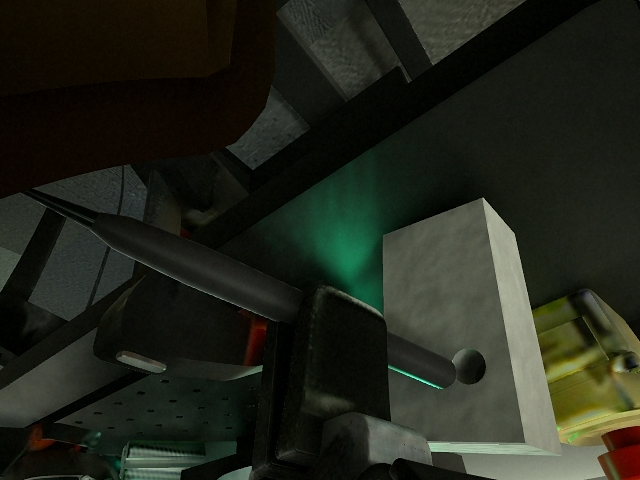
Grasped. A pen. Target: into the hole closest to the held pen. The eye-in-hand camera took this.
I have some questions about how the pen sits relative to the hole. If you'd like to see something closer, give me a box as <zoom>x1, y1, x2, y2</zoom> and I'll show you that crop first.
<zoom>390, 310, 520, 440</zoom>
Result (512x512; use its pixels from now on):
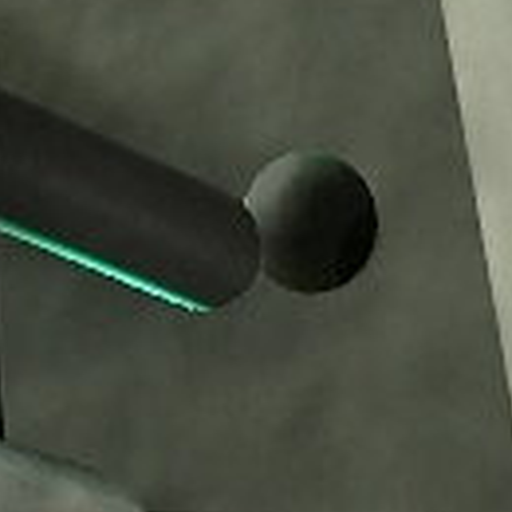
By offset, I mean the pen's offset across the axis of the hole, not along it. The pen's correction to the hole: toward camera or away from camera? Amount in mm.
Toward camera, 2.3 mm.
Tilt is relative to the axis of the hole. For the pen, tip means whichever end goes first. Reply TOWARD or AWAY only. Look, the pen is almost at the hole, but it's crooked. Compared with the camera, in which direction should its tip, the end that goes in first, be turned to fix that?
AWAY
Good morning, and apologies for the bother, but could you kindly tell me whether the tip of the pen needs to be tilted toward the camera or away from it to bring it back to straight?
Away
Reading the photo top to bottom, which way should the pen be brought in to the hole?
Toward the top
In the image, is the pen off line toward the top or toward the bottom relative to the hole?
Toward the bottom
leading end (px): (226, 256)
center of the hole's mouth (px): (307, 220)
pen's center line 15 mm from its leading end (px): (89, 196)
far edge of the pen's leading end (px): (187, 236)
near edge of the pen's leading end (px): (268, 278)
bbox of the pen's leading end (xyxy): [182, 201, 272, 313]
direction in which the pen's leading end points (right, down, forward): [0.80, 0.43, 0.40]
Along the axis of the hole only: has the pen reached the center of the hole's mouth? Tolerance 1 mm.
no
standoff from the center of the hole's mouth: 5.1 mm
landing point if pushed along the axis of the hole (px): (257, 270)
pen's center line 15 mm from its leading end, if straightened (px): (125, 210)
